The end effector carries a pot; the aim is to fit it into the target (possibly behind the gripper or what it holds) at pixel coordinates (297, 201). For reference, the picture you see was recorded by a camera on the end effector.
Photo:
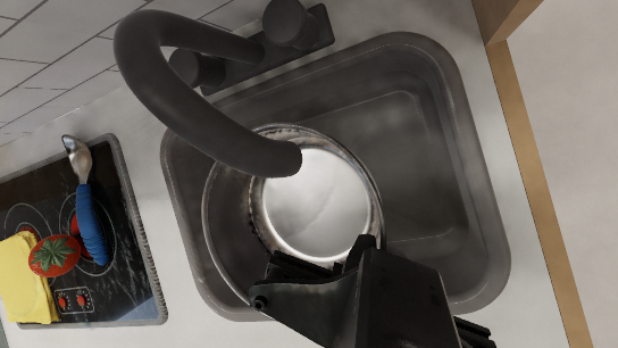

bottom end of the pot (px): (313, 204)
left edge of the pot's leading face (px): (261, 197)
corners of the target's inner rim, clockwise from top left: (158, 134), (428, 31), (505, 300), (209, 314)
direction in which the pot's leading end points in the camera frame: [0.37, -0.10, 0.92]
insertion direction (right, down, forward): [0.38, -0.11, 0.92]
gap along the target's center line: 0 mm
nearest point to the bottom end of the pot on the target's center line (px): (297, 201)
